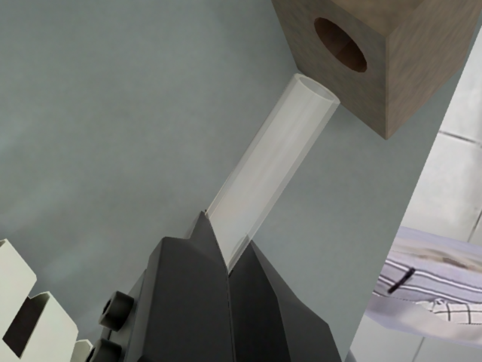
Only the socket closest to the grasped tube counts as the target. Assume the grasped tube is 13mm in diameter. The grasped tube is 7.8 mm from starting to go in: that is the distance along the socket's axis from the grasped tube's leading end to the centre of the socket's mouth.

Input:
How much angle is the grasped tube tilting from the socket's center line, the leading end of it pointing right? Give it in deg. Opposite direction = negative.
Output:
-12
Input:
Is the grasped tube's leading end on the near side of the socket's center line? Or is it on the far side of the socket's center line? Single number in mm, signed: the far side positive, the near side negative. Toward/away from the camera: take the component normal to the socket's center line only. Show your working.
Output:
Leading end at [316, 88], socket at [339, 45]
Gap along the axis ≈ 7.8 mm
Pushed straight in, it lands at [340, 65]
Its miss has a component of 13.1 px to the far side
Scale that way ≈ 1.45 px/mm
Offset = 13.1 / 1.45 = 9.0 mm
Answer: 9.0
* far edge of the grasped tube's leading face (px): [312, 92]
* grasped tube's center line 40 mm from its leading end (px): [226, 228]
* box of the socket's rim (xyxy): [314, 17, 366, 72]
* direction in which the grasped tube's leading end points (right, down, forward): [0.54, -0.84, -0.07]
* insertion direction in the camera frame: [0.71, -0.71, -0.05]
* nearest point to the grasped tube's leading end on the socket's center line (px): [313, 72]
